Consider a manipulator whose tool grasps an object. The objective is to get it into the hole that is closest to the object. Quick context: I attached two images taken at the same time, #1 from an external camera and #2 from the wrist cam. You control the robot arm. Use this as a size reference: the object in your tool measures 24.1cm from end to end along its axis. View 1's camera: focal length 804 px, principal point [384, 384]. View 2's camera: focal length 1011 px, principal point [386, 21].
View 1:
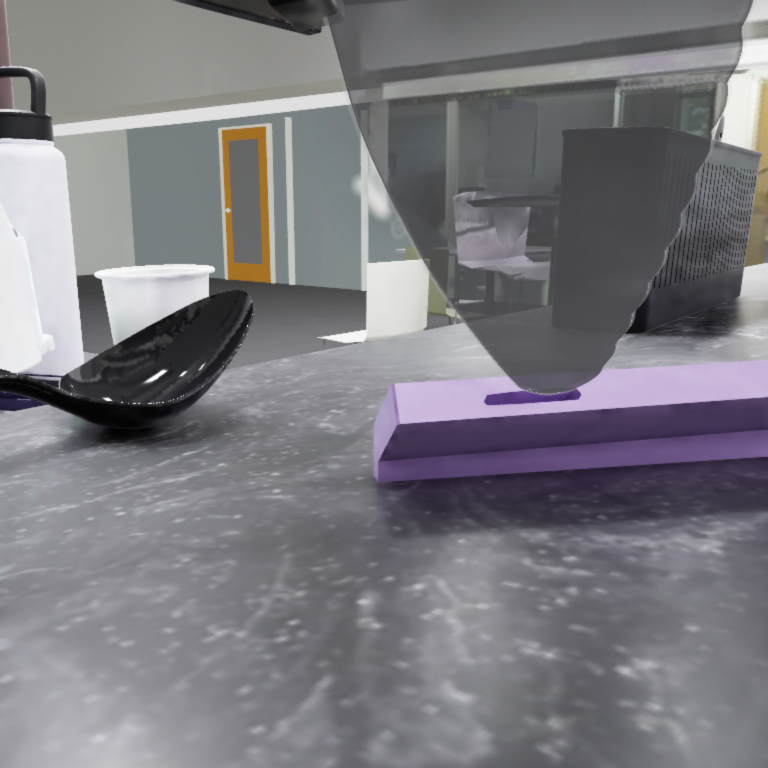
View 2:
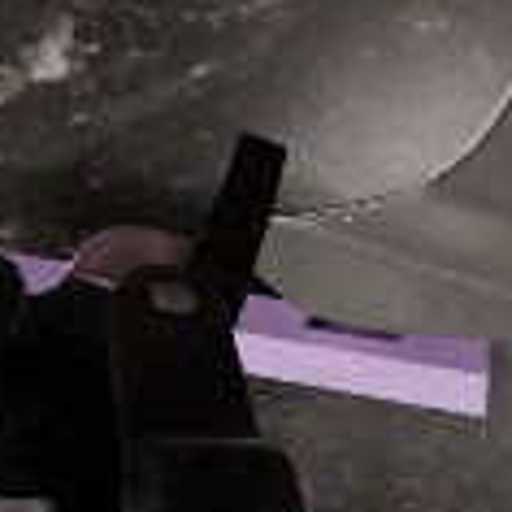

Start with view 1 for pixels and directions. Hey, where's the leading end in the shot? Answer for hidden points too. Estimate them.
[558, 392]

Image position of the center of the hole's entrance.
[532, 396]

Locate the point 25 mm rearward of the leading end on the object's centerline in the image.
[557, 332]

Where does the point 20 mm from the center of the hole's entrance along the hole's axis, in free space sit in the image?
[562, 363]

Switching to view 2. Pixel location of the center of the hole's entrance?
[352, 329]

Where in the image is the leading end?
[330, 318]

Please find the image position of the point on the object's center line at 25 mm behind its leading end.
[350, 305]

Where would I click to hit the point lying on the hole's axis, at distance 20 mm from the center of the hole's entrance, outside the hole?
[345, 296]

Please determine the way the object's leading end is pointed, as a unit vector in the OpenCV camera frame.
[-0.22, 0.38, 0.90]

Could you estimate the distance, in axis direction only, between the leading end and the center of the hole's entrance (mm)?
3.2 mm

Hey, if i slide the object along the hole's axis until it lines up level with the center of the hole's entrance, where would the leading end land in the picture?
[332, 323]

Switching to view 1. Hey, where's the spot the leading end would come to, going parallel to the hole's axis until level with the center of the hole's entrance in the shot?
[554, 397]

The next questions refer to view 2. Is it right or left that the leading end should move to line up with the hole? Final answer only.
right

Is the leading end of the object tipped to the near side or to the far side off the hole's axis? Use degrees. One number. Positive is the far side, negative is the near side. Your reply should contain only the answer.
19

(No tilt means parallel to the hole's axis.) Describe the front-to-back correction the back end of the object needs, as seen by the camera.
Leaning away from the camera

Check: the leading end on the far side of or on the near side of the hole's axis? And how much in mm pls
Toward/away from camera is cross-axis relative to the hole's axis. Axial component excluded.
far side, 2.7 mm

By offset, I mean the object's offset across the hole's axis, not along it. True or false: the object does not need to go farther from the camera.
True

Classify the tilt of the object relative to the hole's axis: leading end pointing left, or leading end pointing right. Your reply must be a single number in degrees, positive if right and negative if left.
-12
